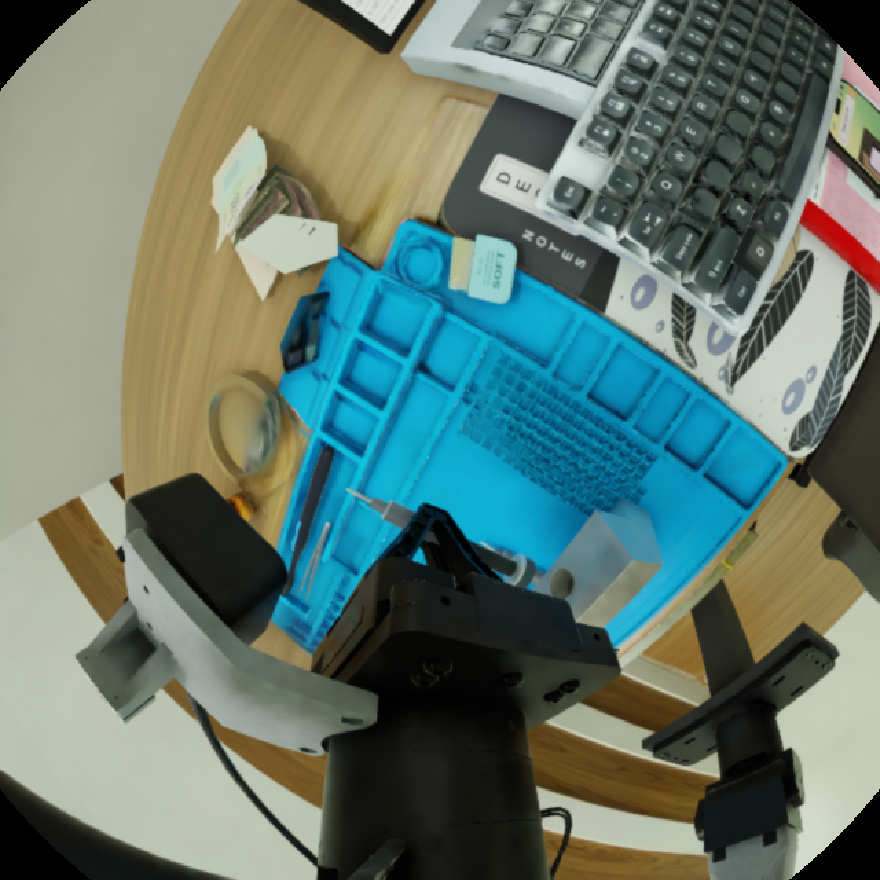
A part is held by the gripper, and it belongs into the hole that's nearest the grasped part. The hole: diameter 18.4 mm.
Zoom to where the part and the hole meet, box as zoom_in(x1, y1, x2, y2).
zoom_in(430, 520, 590, 680)
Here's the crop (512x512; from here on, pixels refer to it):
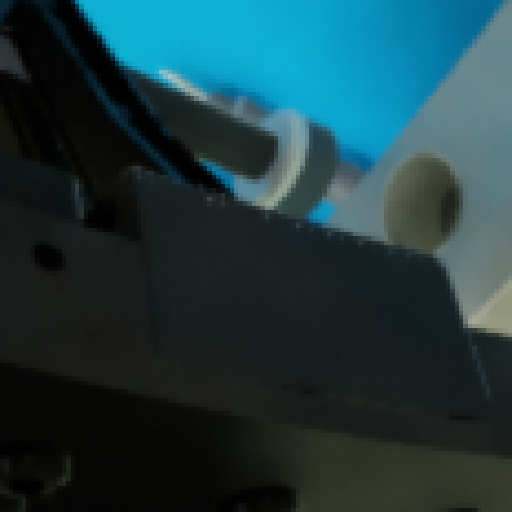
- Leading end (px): [308, 177]
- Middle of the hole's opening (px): [420, 206]
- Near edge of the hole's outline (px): [458, 210]
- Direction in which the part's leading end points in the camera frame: [0.87, 0.47, 0.14]
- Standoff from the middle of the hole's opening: 29 mm
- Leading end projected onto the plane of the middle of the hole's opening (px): [438, 193]
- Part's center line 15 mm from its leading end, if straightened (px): [232, 167]
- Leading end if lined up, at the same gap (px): [290, 191]
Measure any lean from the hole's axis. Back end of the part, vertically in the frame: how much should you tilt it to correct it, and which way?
14°, down
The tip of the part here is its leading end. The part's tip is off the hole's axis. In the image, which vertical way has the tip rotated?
Down
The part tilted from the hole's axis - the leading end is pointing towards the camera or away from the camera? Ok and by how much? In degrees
10° towards
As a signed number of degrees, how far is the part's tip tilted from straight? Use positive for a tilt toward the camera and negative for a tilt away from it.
+10°
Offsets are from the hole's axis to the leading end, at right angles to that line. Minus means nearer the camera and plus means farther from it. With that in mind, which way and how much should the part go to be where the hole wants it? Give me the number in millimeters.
+4 mm
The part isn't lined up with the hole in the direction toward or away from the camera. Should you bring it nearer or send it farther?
Farther
